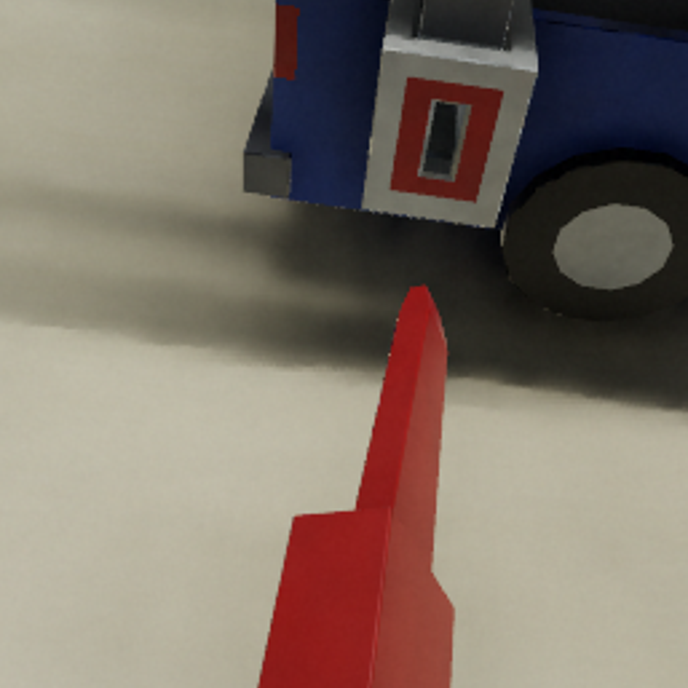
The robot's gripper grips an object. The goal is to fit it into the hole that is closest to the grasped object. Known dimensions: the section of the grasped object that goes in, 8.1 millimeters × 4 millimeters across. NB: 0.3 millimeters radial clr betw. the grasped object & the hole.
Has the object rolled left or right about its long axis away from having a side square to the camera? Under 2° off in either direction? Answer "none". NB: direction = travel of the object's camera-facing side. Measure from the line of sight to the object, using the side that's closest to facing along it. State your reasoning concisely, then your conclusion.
Across its leading end, its midline runs from [416, 302] to [435, 299]
Square to the camera, that would run from [416, 300] to [435, 302]
So it's rolled about 22° left
Final answer: left
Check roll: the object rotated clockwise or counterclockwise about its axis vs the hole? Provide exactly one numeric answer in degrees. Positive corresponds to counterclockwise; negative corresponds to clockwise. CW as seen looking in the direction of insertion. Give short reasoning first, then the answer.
Across its leading end, its midline runs from [416, 302] to [435, 299]
Matched to the hole, that would run from [416, 299] to [435, 302]
So it's rolled about 26° counterclockwise
Final answer: +26
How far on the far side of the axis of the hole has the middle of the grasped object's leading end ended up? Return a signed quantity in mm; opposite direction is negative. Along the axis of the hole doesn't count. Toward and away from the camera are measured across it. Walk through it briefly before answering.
Leading end at [426, 301], hole at [443, 142]
Gap along the axis ≈ 31.5 mm
Pushed straight in, it lands at [439, 152]
Its miss has a component of 10.0 px to the far side
Scale that way ≈ 5.39 px/mm
Offset = 10.0 / 5.39 = 1.9 mm
Final answer: +1.9
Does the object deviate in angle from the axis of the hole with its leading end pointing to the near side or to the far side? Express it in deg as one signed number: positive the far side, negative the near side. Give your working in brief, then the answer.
If it were straight, the object would be seen about 46° from end-on
It's seen about 46° from end-on
Its rear end leans 46 - 46 = 0°
Final answer: 0
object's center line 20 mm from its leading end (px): [412, 435]
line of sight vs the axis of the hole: 35°
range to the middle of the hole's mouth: 12.7 cm
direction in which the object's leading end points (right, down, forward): [0.11, -0.67, 0.73]
